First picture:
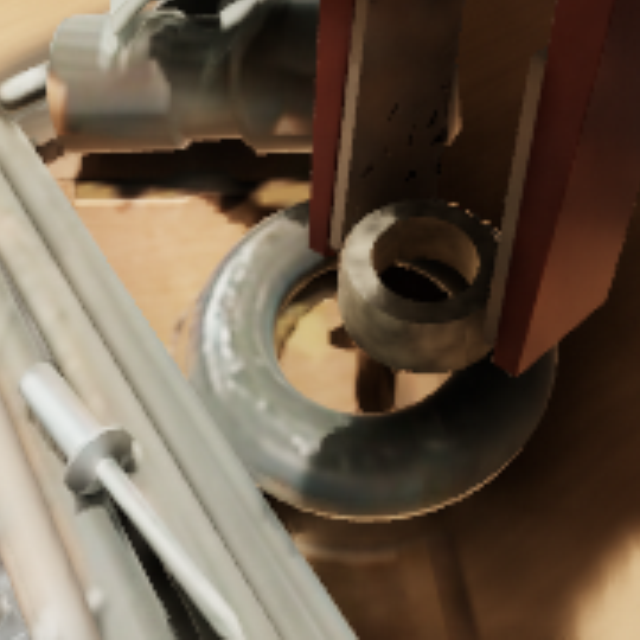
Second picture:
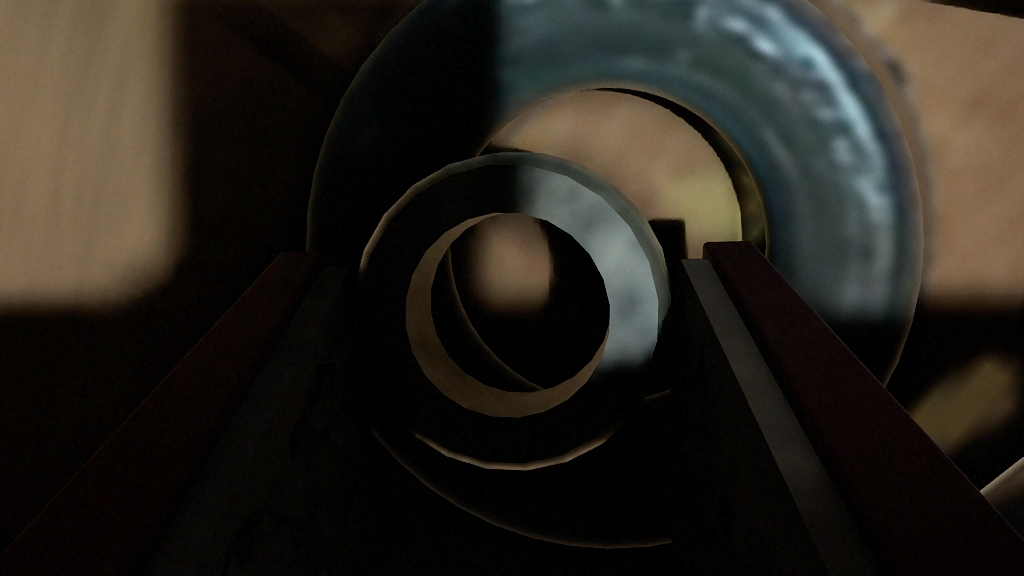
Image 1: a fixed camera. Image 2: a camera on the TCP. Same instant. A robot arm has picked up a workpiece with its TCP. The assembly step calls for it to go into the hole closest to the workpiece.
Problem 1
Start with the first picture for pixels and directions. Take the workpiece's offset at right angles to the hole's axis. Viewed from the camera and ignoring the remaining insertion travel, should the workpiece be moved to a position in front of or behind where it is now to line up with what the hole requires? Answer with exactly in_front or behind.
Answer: behind
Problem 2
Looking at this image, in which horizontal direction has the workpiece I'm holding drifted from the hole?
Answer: To the right.
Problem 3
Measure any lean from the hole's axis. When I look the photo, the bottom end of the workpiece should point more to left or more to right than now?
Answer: right
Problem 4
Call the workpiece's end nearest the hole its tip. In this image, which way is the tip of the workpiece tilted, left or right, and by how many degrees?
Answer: Left, 3.4 degrees
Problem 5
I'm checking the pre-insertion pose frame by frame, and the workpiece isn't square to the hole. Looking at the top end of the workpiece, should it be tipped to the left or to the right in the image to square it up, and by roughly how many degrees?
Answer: To the left, about 3.4°
